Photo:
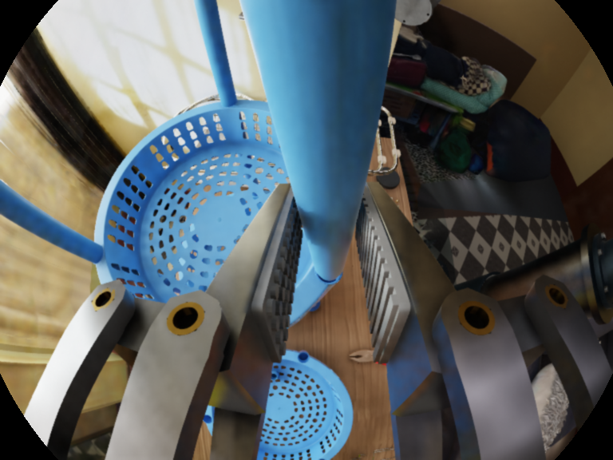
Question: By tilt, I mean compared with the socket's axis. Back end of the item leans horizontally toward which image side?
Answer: Left
